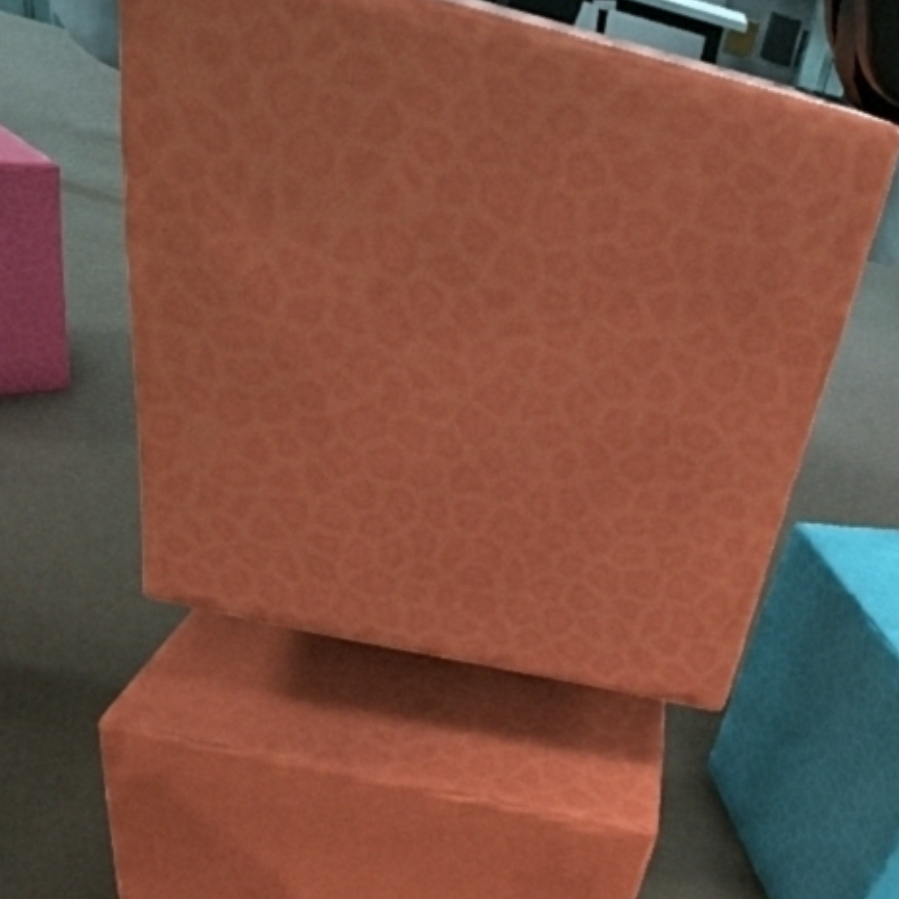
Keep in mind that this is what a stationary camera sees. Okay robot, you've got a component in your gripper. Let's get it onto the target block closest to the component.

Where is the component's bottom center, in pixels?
(471, 545)
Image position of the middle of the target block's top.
(449, 623)
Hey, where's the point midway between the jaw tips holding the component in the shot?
(493, 401)
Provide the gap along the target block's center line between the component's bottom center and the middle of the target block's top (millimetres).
9 mm
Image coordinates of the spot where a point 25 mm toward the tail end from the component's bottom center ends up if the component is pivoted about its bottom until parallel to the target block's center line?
(501, 356)
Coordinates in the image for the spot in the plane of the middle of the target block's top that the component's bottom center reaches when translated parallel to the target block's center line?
(461, 605)
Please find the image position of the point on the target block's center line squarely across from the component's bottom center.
(458, 562)
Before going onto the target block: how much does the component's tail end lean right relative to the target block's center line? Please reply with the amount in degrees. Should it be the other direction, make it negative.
0
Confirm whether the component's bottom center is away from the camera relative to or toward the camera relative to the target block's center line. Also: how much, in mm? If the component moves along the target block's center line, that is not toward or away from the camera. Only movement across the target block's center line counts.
away, 5 mm
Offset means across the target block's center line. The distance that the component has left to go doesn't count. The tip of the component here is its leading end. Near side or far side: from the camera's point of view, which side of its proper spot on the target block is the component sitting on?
Far side
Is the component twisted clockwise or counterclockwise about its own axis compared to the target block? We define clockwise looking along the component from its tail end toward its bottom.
counterclockwise
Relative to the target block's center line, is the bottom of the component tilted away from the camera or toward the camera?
toward
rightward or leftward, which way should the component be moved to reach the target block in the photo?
leftward
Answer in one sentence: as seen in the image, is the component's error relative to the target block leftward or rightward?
Its error is rightward.
